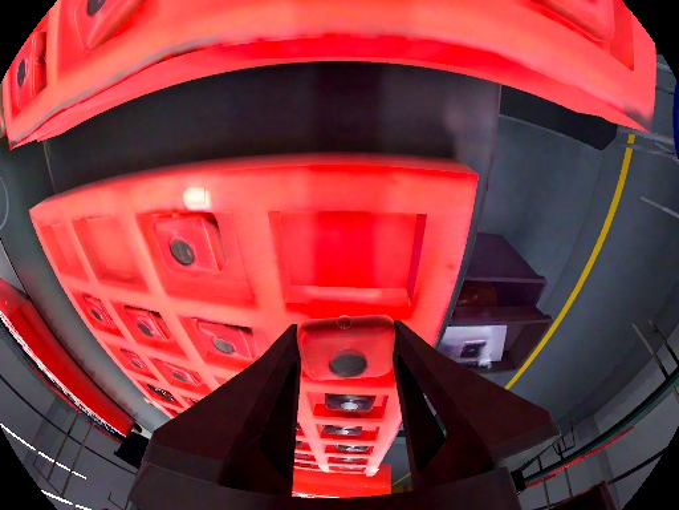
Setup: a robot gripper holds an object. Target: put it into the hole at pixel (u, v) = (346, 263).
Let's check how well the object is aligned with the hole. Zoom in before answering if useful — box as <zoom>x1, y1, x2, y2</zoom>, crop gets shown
<zoom>230, 170, 490, 430</zoom>
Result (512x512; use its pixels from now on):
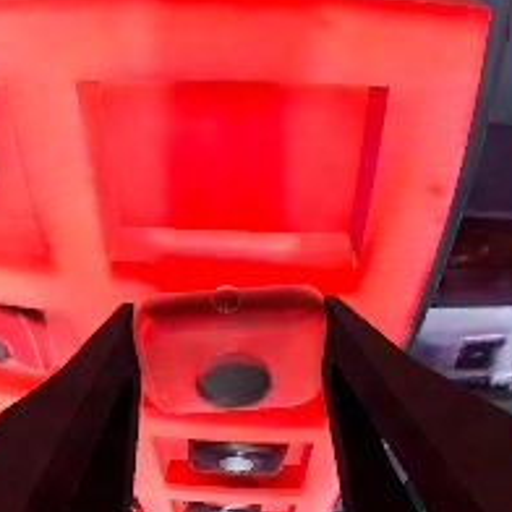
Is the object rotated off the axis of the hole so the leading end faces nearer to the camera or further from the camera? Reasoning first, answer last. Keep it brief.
If it were straight, the object would be seen about 52° from end-on
It's seen about 47° from end-on
Its tail end leans 52 - 47 = 5° nearer to the camera, so its leading end points further from the camera
So: further
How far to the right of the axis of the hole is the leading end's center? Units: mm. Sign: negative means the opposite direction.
2.8
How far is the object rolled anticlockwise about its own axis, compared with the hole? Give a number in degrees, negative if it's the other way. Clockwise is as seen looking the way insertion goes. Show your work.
Across its leading end, its midline runs from x=141, y=346 to x=320, y=333
Matched to the hole, that would run from x=140, y=342 to x=320, y=337
So it's rolled about 4° anticlockwise
So: 4
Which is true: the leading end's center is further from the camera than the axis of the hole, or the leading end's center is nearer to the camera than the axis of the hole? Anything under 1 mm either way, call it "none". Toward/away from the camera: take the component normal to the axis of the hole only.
further
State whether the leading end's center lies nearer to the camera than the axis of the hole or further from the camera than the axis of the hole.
further
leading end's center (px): x=231, y=341
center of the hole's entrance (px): x=230, y=184
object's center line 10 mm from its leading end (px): x=232, y=375
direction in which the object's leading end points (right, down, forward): [-0.02, -0.45, 0.89]
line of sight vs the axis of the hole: 35 degrees
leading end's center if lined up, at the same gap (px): x=225, y=234
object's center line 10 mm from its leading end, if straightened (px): x=228, y=377
